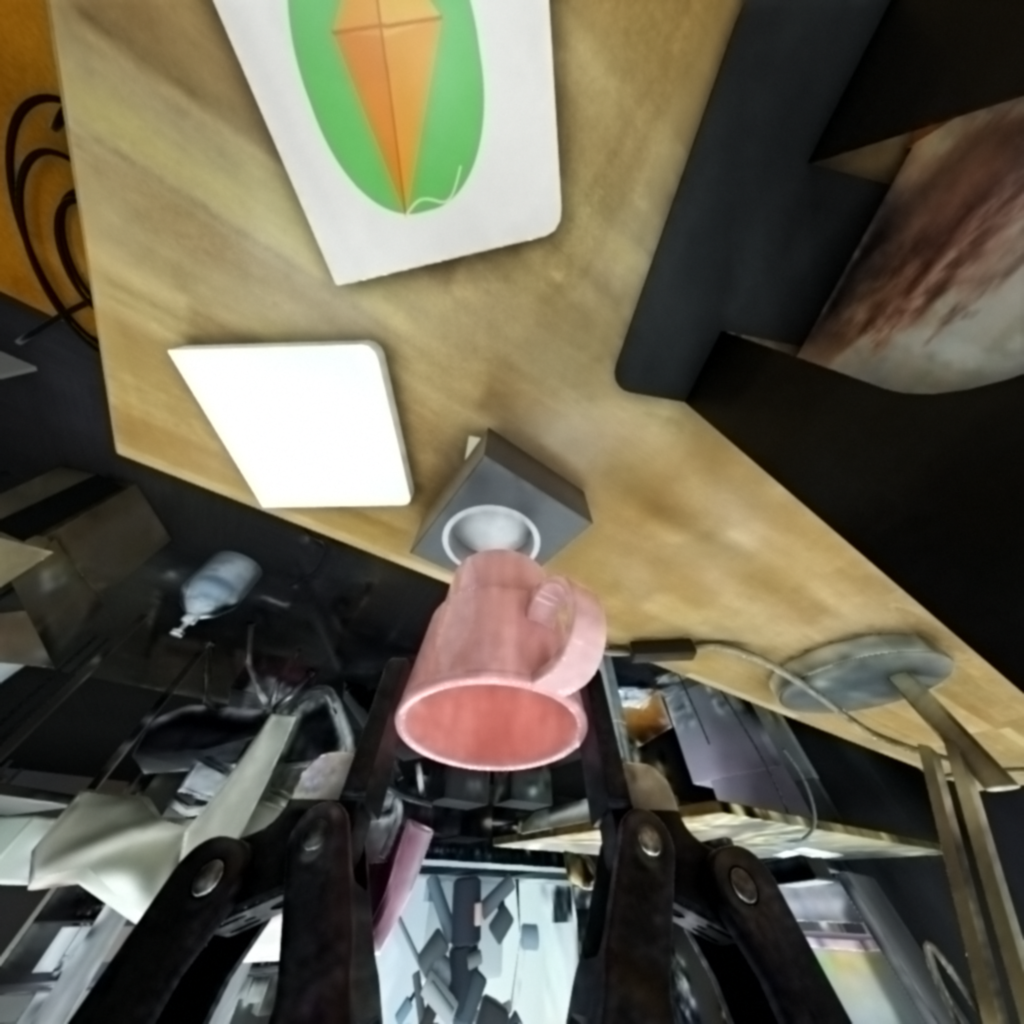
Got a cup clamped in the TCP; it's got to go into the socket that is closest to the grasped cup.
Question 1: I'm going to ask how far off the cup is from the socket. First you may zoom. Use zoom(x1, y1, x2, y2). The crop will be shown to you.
zoom(310, 360, 760, 810)
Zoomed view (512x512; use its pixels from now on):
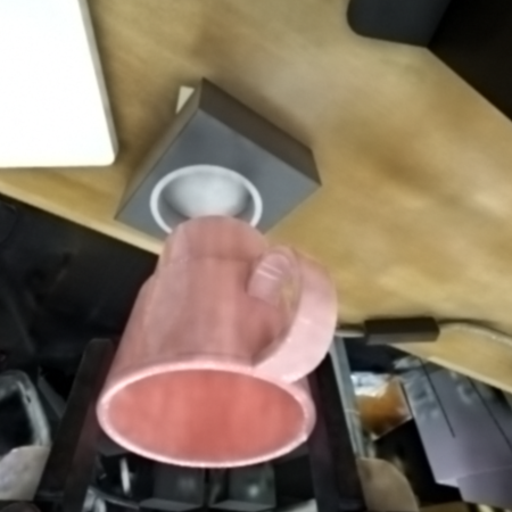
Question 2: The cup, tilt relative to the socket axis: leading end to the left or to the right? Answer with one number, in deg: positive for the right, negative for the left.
+1
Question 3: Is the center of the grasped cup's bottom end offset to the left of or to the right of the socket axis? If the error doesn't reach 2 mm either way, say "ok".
right
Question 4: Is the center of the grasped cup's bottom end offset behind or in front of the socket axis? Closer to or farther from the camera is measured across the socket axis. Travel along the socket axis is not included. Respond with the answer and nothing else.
in front
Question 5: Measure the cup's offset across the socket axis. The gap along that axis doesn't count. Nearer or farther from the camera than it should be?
nearer
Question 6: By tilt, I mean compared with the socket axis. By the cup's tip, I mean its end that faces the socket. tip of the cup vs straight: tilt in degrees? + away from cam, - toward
+6°
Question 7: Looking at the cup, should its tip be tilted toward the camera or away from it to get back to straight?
toward
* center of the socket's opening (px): [206, 208]
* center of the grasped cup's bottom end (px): [216, 255]
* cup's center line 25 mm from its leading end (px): [213, 303]
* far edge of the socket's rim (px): [204, 241]
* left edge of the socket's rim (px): [156, 205]
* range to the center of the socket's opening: 18.9 cm
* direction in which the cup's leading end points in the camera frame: [0.01, -0.54, 0.84]
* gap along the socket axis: 0.0349 m
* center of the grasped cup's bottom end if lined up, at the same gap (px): [201, 263]
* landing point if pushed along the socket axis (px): [219, 200]
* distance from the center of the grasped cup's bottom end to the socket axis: 0.0092 m
